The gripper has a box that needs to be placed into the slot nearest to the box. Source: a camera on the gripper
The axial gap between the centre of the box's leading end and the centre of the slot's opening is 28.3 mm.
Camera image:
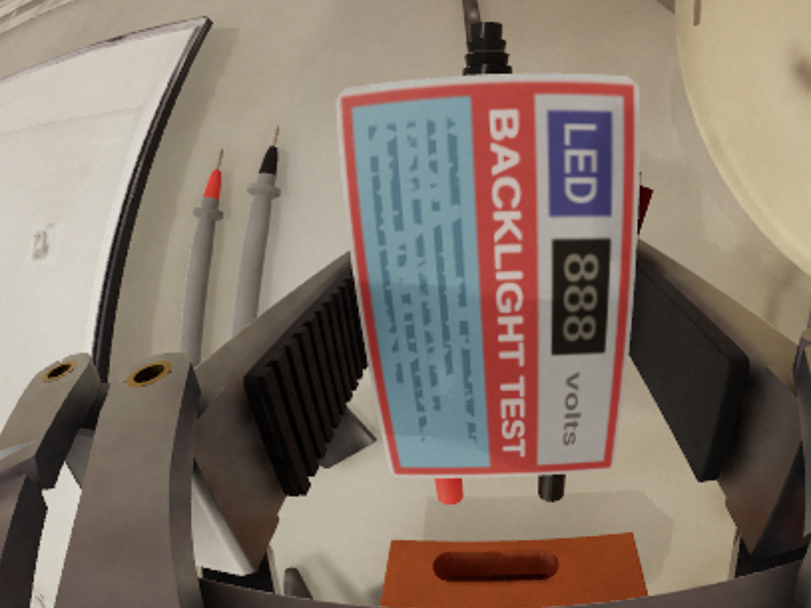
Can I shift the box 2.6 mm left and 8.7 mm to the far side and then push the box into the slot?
Not yet. That move goes the wrong way. Tilt the box's tail end 7° to the near side, pivoting on its leading end. Move the box 2.6 mm left and 8.7 mm to the near side. Then guide it straight in.
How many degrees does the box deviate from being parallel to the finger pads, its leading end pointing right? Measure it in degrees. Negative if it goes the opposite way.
0
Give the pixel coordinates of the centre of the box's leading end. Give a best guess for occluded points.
(500, 495)
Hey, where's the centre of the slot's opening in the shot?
(495, 566)
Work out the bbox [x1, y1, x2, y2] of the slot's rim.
[432, 549, 558, 581]
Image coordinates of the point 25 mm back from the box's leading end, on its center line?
(497, 428)
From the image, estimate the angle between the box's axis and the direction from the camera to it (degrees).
45
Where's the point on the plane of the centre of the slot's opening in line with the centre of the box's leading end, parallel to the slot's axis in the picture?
(502, 544)
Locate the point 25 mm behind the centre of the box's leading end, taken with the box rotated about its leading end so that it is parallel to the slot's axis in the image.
(498, 435)
